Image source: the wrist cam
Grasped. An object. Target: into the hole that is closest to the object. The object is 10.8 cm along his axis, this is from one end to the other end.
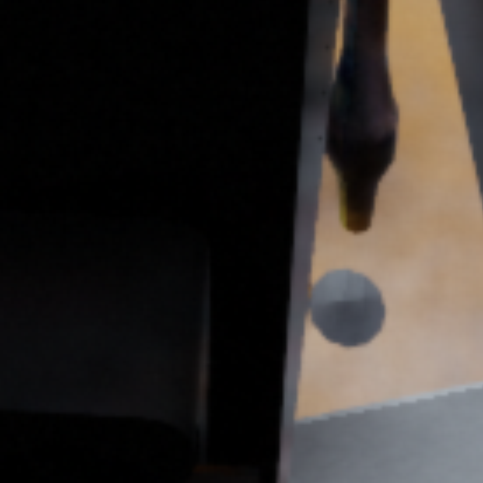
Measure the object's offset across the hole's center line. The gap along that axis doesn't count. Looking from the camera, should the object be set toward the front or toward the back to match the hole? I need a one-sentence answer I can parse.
It should be set toward the front.

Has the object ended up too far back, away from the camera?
Yes

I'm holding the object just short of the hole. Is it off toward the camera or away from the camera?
It's off away from the camera.

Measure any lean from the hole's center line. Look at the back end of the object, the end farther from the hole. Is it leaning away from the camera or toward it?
Away

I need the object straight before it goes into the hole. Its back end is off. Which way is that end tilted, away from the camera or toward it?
Away from the camera.
